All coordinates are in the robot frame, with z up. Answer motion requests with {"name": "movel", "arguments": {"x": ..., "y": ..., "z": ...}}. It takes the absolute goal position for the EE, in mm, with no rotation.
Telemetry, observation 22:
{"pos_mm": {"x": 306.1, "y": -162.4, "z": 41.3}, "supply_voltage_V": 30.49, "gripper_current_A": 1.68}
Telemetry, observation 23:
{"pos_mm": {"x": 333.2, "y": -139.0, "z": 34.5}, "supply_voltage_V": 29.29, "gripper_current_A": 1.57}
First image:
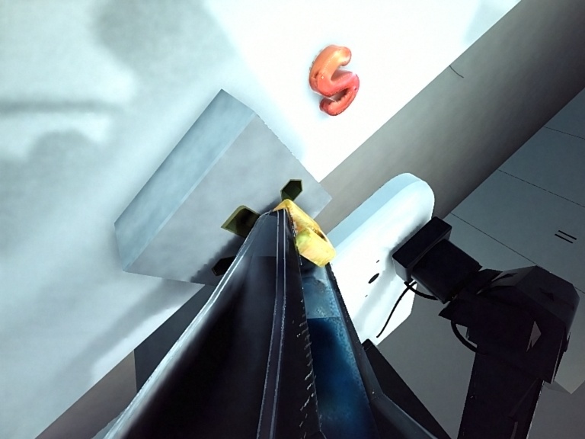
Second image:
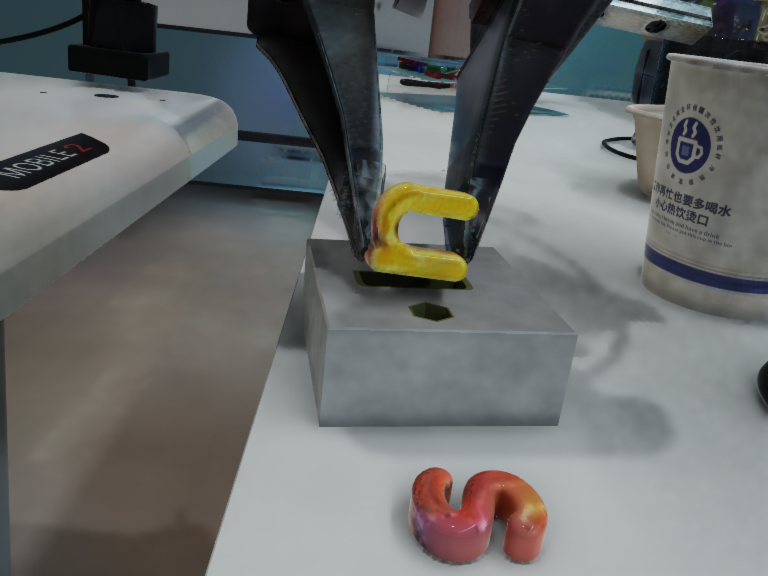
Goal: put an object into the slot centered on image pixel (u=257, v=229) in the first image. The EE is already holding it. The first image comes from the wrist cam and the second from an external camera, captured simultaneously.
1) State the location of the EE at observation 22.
{"x": 306.1, "y": -162.4, "z": 41.3}
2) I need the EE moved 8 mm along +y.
{"name": "movel", "arguments": {"x": 333.2, "y": -131.0, "z": 34.5}}
